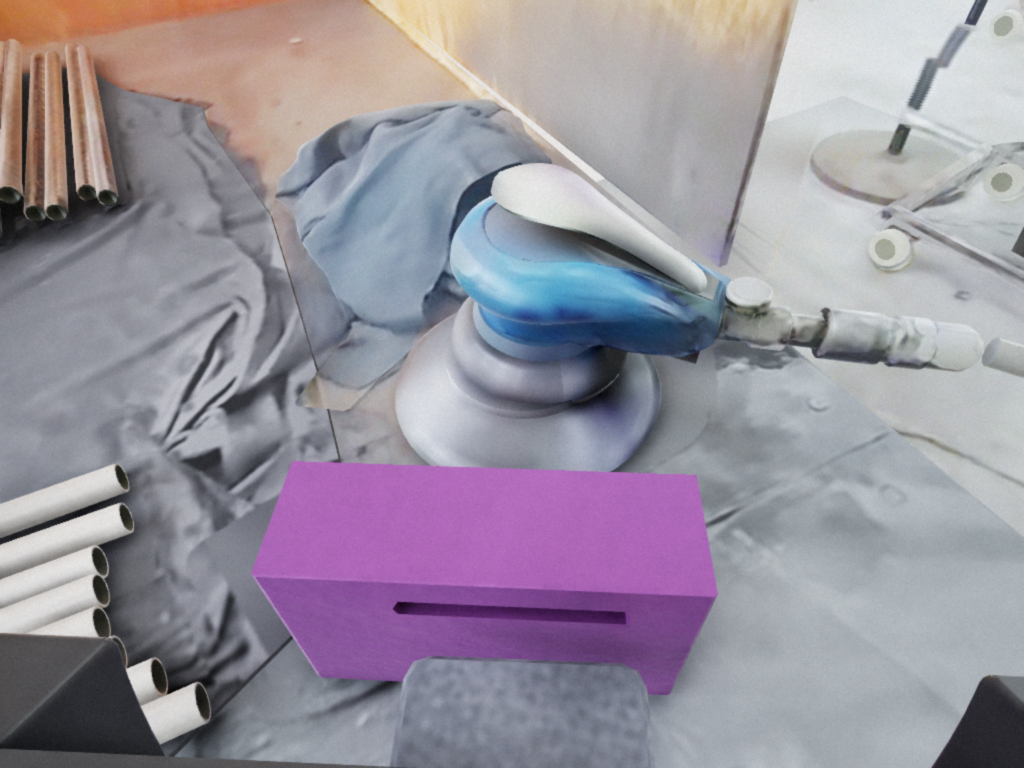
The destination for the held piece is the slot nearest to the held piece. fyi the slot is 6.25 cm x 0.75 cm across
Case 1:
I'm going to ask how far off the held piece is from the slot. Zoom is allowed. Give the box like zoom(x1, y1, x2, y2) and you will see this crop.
zoom(280, 348, 700, 768)
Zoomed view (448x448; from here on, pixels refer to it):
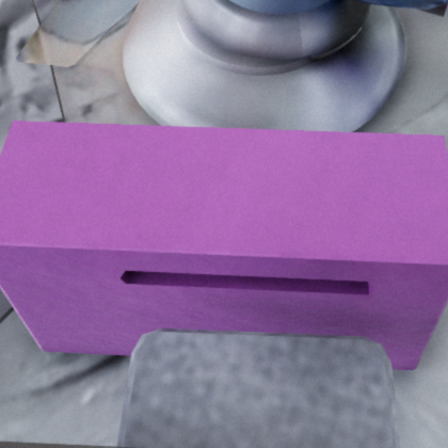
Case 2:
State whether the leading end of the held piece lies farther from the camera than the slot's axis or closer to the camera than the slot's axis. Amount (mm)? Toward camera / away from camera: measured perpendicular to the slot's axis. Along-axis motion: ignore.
4 mm farther
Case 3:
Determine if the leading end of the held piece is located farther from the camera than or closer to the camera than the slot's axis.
farther
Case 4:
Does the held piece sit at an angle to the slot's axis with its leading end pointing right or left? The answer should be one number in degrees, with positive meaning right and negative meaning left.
-1
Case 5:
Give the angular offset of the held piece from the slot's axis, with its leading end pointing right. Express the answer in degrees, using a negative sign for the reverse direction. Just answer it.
-1
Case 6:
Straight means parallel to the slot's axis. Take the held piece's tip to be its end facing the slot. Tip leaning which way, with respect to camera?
Away from the camera.
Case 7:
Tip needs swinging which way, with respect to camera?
Toward the camera.
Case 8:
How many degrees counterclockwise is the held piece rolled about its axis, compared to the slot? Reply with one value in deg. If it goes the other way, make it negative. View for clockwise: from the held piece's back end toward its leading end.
0
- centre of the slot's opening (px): [246, 282]
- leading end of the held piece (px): [261, 331]
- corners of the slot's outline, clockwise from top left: [117, 270], [375, 281], [372, 295], [121, 283]
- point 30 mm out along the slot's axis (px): [238, 419]
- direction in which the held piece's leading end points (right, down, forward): [0.04, -0.70, 0.71]
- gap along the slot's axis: 10 mm
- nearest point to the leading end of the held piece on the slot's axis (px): [243, 325]
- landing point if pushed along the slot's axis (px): [262, 289]
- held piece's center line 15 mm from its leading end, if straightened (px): [258, 401]
